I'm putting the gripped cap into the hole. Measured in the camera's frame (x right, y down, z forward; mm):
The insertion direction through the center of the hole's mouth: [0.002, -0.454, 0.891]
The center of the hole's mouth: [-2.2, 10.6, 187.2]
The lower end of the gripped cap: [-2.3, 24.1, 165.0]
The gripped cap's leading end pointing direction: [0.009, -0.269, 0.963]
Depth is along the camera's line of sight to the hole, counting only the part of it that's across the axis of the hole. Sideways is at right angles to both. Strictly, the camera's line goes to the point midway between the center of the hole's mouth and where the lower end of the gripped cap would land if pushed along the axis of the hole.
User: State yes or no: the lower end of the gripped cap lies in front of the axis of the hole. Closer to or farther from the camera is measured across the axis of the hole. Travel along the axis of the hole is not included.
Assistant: No
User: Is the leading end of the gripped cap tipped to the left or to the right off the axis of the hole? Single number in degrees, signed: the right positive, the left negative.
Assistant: 1
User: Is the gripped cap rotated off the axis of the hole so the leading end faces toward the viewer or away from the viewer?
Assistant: Away
